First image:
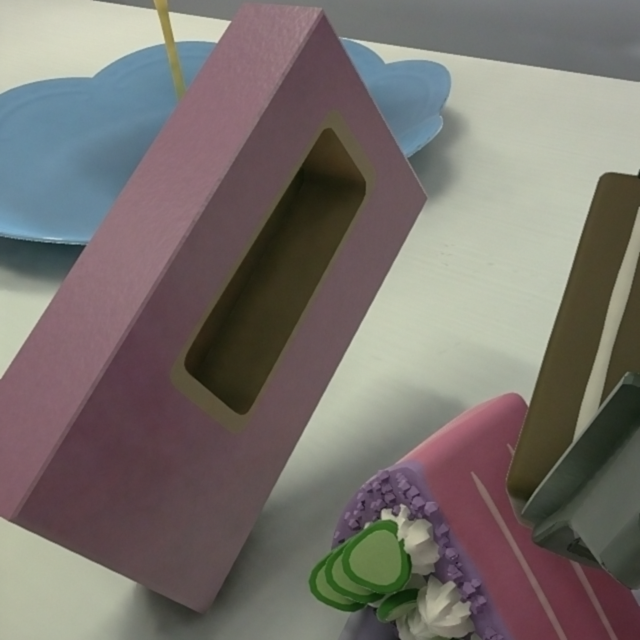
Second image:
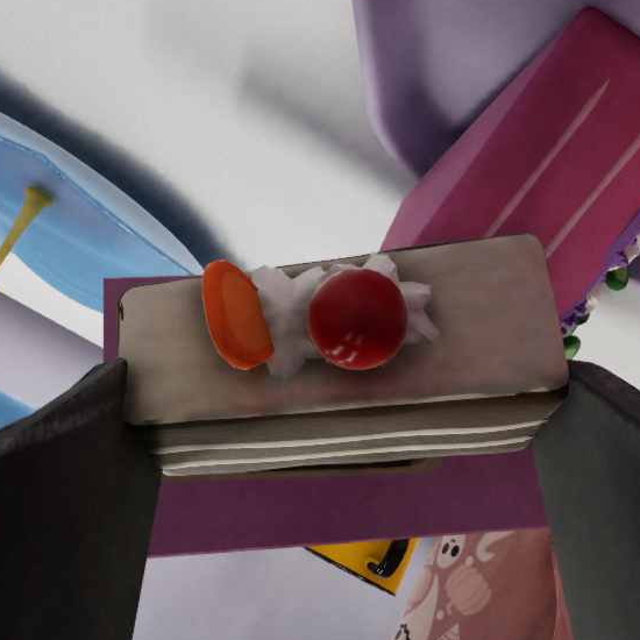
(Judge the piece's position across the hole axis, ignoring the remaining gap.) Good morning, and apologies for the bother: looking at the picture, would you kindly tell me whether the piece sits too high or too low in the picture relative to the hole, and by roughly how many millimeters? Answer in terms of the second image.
Too low, by 4 mm

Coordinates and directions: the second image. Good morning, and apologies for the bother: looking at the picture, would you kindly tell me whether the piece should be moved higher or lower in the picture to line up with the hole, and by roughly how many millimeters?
Higher, by 4 mm

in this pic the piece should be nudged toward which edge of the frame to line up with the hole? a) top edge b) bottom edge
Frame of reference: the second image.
a

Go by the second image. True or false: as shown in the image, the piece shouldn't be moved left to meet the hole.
False

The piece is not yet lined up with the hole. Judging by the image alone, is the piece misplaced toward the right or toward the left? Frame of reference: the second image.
Toward the right

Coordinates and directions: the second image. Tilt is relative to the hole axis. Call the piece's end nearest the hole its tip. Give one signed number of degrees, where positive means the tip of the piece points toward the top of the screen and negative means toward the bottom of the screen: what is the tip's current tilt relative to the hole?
-7.9

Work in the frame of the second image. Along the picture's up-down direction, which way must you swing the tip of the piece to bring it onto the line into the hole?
Upward

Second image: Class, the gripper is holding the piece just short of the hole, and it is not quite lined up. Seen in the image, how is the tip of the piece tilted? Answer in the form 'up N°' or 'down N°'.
down 7.9°

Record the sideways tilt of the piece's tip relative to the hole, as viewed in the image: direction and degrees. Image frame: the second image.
Right, 6.8°

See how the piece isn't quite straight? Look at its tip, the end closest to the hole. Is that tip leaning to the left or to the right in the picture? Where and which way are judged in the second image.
Right

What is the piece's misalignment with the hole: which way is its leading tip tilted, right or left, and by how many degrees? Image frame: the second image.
Right, 6.8 degrees
